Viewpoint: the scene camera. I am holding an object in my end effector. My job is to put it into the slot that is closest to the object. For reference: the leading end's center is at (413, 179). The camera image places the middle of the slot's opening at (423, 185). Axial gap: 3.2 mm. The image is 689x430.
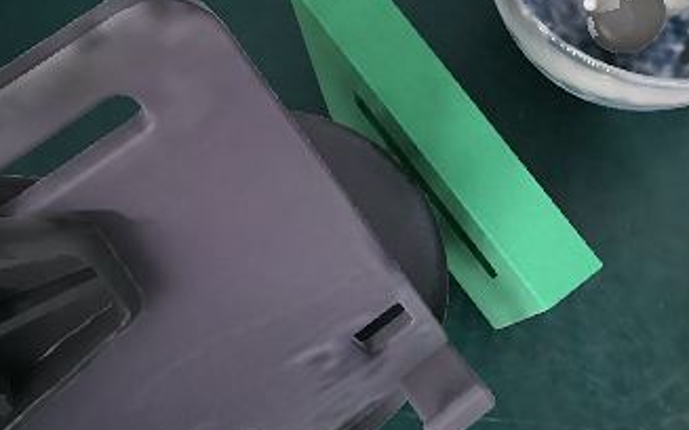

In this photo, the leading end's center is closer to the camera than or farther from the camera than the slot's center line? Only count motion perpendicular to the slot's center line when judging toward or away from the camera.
Closer
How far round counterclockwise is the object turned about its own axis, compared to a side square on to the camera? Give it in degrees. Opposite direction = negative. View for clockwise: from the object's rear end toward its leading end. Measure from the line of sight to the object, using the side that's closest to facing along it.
14
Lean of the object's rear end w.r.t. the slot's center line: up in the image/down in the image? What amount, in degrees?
Down, 1°
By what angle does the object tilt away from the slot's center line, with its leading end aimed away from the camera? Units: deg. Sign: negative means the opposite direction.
-4
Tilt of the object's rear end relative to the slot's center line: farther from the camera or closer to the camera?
Farther
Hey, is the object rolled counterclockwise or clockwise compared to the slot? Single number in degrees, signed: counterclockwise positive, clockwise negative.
-1
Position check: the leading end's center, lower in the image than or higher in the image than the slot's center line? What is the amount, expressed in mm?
Higher, 2.7 mm
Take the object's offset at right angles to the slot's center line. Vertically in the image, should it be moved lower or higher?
Lower
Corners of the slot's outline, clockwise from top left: (351, 86), (498, 274), (492, 280), (355, 104)
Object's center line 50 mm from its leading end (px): (245, 303)
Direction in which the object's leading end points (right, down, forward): [0.78, -0.61, 0.11]
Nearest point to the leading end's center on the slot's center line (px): (414, 191)
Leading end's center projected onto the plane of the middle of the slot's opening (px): (423, 172)
